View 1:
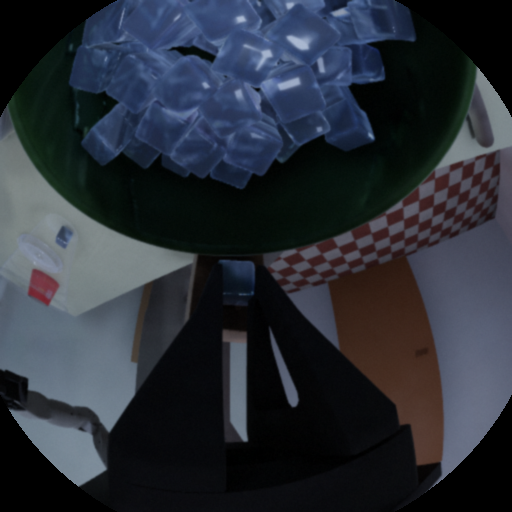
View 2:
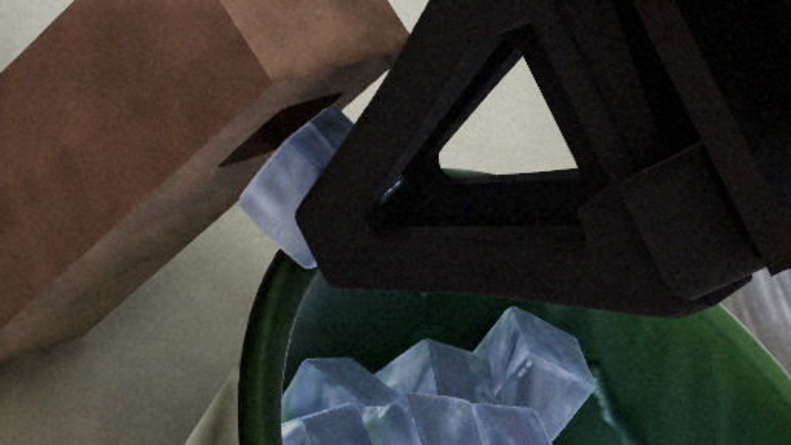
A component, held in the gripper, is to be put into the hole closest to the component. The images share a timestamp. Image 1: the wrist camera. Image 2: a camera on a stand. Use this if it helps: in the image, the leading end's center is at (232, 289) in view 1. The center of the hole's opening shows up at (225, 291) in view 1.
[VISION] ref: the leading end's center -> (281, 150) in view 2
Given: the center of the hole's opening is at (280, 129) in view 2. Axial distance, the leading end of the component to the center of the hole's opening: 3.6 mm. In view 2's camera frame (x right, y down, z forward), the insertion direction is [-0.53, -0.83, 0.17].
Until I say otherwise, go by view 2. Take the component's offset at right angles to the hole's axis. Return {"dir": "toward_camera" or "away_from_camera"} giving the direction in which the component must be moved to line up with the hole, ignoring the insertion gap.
{"dir": "away_from_camera"}
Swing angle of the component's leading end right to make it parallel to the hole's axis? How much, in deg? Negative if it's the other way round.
12
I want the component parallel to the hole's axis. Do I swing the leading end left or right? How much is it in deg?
12 degrees right
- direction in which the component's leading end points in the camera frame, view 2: [-0.71, -0.70, 0.03]
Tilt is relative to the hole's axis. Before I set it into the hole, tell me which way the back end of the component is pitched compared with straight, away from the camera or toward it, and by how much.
Away from the camera by 8°
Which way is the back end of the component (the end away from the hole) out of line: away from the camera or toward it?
Away from the camera
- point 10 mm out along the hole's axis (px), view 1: (230, 283)
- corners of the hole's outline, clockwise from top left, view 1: (209, 272), (242, 278), (242, 310), (205, 304)
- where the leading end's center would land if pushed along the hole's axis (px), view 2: (270, 132)
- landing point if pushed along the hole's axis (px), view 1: (230, 292)
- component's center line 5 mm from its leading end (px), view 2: (302, 171)
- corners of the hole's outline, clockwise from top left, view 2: (212, 169), (281, 108), (348, 90), (280, 149)
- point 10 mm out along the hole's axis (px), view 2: (311, 178)
